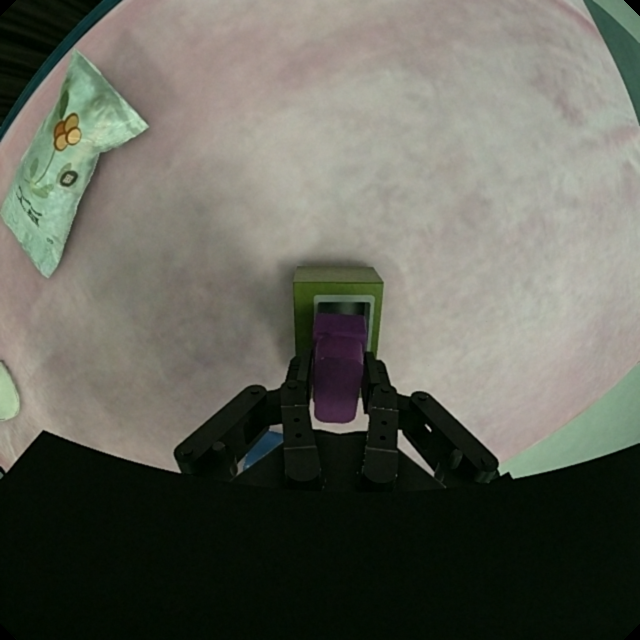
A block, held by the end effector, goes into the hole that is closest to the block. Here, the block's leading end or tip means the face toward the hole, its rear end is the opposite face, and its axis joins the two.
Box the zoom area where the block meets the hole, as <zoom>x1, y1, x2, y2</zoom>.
<zoom>300, 270, 440, 410</zoom>
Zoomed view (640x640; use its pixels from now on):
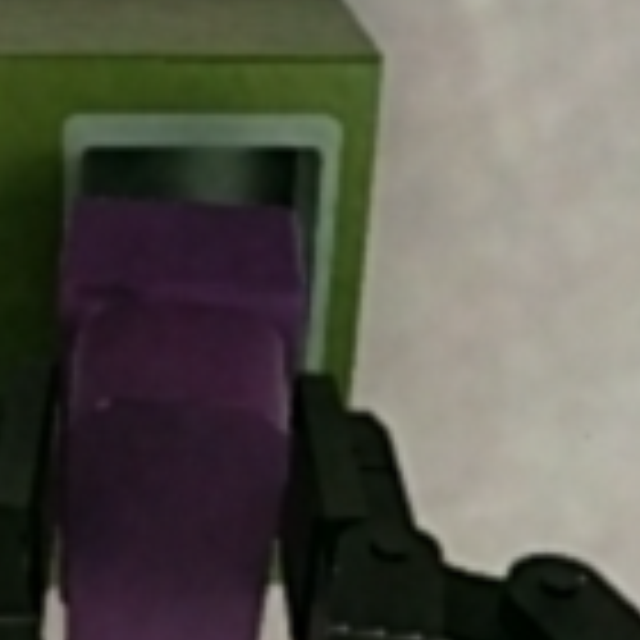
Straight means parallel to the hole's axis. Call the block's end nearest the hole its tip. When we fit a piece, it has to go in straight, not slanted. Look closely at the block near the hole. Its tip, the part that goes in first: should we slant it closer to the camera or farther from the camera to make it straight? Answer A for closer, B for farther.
B
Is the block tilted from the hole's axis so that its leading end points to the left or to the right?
Right
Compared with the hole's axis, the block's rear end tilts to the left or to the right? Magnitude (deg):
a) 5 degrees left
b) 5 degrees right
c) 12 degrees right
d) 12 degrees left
a
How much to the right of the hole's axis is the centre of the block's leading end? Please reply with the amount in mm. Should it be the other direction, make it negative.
-4
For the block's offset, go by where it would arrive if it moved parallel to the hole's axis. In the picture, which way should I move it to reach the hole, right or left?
right
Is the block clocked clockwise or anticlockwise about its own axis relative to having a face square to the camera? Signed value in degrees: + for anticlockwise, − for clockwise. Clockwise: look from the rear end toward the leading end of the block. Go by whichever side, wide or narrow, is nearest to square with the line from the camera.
-3
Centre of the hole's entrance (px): [194, 350]
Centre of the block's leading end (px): [171, 379]
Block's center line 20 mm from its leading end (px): [169, 475]
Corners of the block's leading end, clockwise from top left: [67, 195], [298, 206], [255, 529], [64, 521]
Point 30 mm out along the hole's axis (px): [211, 461]
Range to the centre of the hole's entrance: 21.1 cm
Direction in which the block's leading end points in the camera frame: [0.05, -0.56, 0.82]
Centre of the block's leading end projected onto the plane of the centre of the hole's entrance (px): [168, 353]
